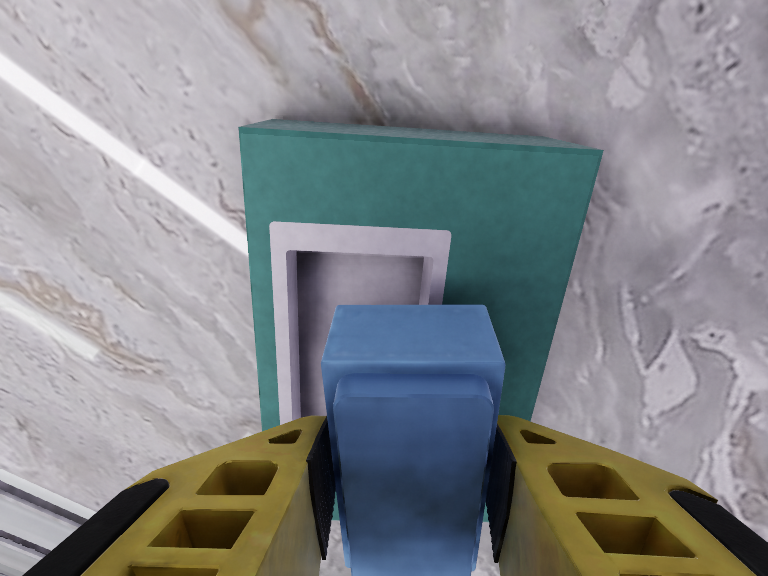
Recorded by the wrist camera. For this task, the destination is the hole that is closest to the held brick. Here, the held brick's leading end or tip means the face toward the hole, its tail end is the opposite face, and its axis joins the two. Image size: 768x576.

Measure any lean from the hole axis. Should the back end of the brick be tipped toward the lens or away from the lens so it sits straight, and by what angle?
Toward the lens, 4°
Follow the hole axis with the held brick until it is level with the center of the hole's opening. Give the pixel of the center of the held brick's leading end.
(405, 383)
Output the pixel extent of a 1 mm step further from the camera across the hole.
3.1
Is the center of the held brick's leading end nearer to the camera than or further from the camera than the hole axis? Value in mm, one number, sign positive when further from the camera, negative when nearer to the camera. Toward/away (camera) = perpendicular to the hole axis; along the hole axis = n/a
5
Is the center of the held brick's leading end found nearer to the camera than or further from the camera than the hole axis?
Further
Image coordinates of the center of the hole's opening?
(355, 370)
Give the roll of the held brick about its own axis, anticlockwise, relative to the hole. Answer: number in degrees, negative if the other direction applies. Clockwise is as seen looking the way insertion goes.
5
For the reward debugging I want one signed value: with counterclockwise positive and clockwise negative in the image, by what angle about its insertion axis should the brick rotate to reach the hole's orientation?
-5°
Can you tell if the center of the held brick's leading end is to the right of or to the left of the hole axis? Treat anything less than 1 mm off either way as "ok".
Right
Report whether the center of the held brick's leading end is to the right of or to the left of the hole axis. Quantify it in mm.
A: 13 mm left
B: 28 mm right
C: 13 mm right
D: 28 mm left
C
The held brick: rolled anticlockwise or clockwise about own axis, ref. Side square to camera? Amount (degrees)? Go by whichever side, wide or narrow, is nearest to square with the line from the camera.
Clockwise, 1 degree
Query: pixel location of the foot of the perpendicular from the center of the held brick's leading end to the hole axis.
(354, 401)
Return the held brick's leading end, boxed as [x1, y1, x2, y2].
[335, 304, 486, 499]
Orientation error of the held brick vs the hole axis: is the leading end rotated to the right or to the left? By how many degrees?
Right, 4 degrees
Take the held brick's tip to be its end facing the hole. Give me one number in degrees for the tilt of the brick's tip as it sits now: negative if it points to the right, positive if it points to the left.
-4°
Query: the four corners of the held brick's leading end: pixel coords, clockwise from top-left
(335, 304), (486, 304), (465, 499), (353, 497)
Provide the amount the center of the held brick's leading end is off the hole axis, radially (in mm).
14 mm
